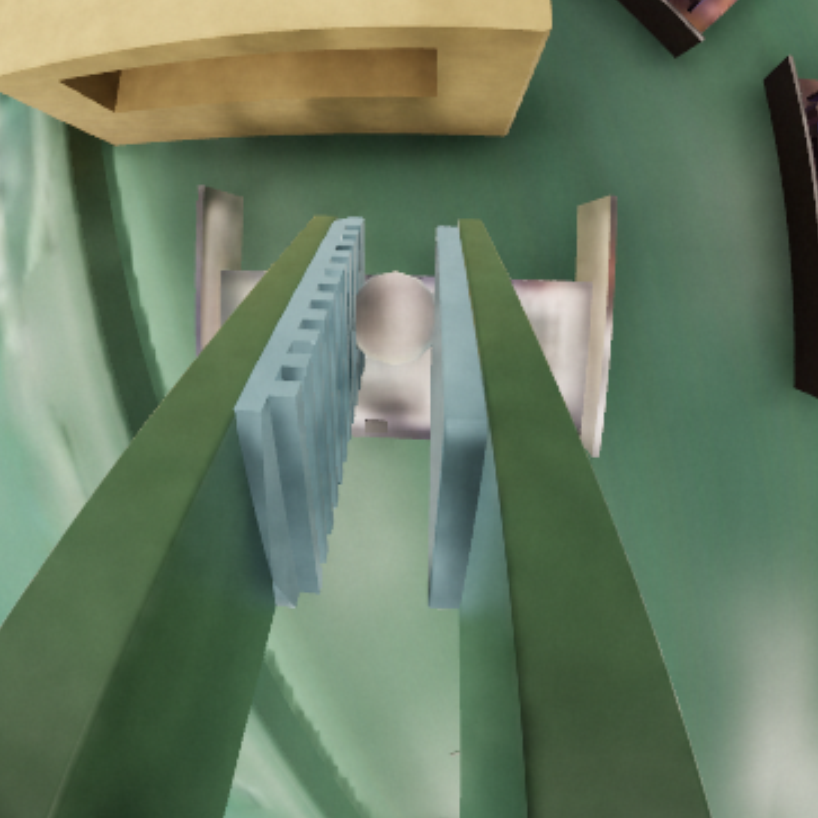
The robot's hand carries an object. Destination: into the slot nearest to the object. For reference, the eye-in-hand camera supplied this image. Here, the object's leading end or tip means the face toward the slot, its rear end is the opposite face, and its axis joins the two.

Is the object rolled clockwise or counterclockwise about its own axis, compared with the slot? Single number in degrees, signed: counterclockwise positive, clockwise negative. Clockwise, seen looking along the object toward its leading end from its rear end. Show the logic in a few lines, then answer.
Across its leading end, its midline runs from [219, 191] to [598, 201]
Matched to the slot, that would run from [220, 192] to [599, 201]
So it's rolled about 1° clockwise
So: -1
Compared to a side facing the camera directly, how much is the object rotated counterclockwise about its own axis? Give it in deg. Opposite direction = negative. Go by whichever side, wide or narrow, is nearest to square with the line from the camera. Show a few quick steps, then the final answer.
Across its leading end, its midline runs from [219, 191] to [598, 201]
Square to the camera, that would run from [216, 191] to [595, 202]
So it's rolled about 3° counterclockwise
So: 3
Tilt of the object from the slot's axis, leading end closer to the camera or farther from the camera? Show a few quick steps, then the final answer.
Leading end at [406, 192]
30 mm back along its center line: [401, 362]
If it were straight, that would be at [401, 364]
The difference has a component of 2.5 px farther from the camera
At about 1.13 px/mm, that's 2.5 / 1.13 = 2.2 mm
Its rear end leans asin(2.2 / 30) = 4° that way, so its leading end points closer to the camera
So: closer
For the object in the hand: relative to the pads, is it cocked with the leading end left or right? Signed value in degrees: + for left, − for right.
0
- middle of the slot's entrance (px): [243, 80]
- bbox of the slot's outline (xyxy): [57, 48, 437, 113]
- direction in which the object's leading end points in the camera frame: [0.03, -1.00, -0.07]
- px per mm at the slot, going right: 5.3
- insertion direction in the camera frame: [0.03, -1.00, 0.01]
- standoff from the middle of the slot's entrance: 20.8 mm
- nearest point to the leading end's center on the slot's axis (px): [233, 188]
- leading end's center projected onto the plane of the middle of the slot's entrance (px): [409, 83]
